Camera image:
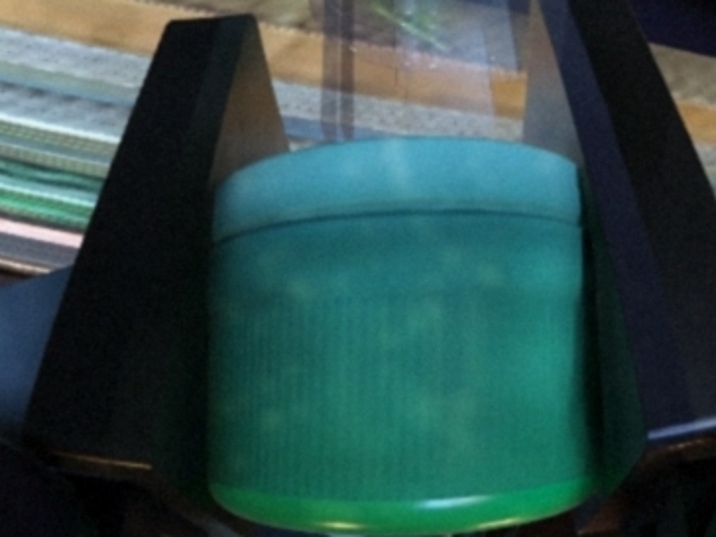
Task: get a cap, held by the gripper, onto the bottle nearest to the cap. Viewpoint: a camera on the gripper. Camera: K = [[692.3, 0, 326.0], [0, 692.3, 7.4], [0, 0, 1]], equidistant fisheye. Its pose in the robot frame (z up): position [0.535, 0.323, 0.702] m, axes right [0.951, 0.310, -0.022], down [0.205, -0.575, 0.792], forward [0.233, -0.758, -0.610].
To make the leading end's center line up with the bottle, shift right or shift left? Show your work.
Leading end at (401, 205), bottle at (457, 141)
Gap along the axis ≈ 5.5 mm
Pushed straight on, it lands at (399, 134)
Its miss has a component of 57.9 px left
Scale that way ≈ 13.59 px/mm
Offset = 57.9 / 13.59 = 4.3 mm
Answer: Right
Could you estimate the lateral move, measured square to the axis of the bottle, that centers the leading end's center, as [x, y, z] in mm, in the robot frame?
[4.6, 0.4, 0.0]
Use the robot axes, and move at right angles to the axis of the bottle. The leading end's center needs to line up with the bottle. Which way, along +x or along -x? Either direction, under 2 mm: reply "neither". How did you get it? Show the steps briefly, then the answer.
Move right ≈ 4.3 mm, along [0.89, 0.45, 0.00]
Move to the far side ≈ 1.7 mm, along [0.45, -0.89, 0.00]
x: 4.3 × 0.89 + 1.7 × 0.45 = 4.6 mm
Answer: +x
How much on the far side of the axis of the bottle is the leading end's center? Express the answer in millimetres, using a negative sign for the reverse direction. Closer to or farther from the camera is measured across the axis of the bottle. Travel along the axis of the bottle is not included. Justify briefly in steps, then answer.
Leading end at (401, 205), bottle at (457, 141)
Gap along the axis ≈ 5.5 mm
Pushed straight on, it lands at (399, 134)
Its miss has a component of 10.6 px to the near side
Scale that way ≈ 6.07 px/mm
Offset = 10.6 / 6.07 = 1.7 mm
Answer: -1.7
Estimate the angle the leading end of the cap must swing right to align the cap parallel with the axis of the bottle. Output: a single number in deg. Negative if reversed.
0
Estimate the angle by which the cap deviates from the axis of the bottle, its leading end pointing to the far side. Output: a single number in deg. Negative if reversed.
-4
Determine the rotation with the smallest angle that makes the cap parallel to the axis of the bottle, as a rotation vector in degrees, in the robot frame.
[-4, -2, 0]
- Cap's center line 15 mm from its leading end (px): (406, 424)
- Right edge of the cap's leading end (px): (585, 190)
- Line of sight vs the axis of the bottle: 64°
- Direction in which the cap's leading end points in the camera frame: [0.01, -0.83, 0.55]
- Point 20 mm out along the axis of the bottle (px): (473, 414)
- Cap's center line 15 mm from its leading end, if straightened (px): (405, 424)
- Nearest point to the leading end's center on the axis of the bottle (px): (462, 210)
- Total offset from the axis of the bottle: 4.6 mm
